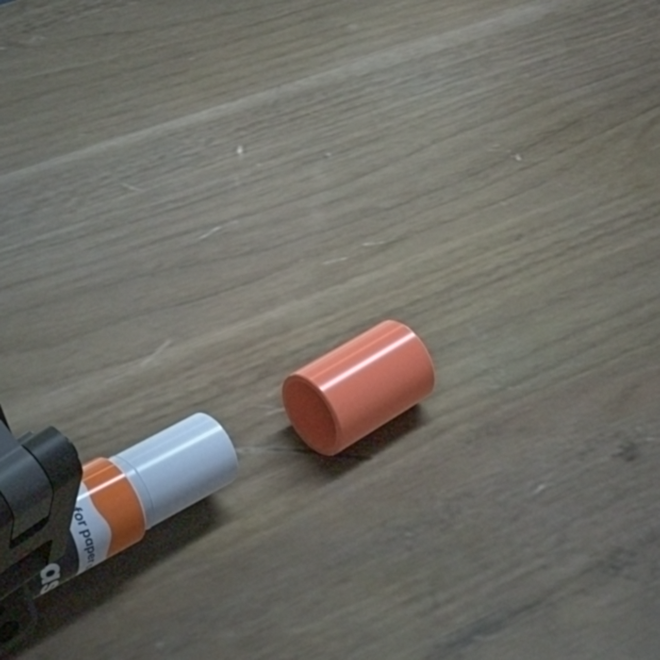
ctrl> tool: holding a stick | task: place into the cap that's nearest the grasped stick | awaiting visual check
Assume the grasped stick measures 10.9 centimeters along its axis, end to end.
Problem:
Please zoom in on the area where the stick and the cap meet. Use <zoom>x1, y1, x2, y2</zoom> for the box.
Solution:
<zoom>0, 200, 410, 610</zoom>
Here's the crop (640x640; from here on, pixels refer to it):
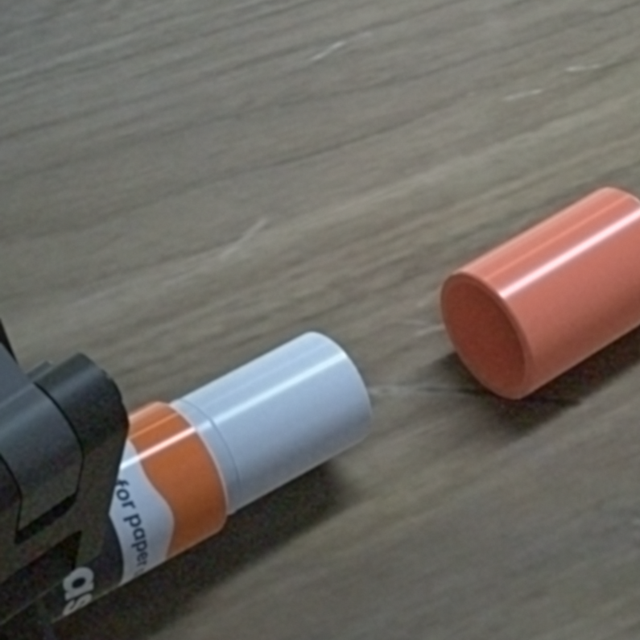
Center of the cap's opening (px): (485, 336)
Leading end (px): (334, 386)
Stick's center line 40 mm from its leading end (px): (142, 489)
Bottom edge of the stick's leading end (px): (363, 439)
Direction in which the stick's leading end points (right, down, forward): [0.75, -0.38, 0.54]
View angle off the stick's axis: 62°
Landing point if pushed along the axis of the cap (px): (465, 309)
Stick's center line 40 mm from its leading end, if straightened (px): (143, 498)
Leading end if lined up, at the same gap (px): (354, 414)
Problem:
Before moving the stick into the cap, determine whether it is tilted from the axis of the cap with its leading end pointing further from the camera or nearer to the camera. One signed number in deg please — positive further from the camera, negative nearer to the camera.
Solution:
2
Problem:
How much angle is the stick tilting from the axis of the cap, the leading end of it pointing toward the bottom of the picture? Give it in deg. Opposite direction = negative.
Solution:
2
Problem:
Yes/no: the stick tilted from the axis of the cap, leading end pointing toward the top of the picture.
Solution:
No
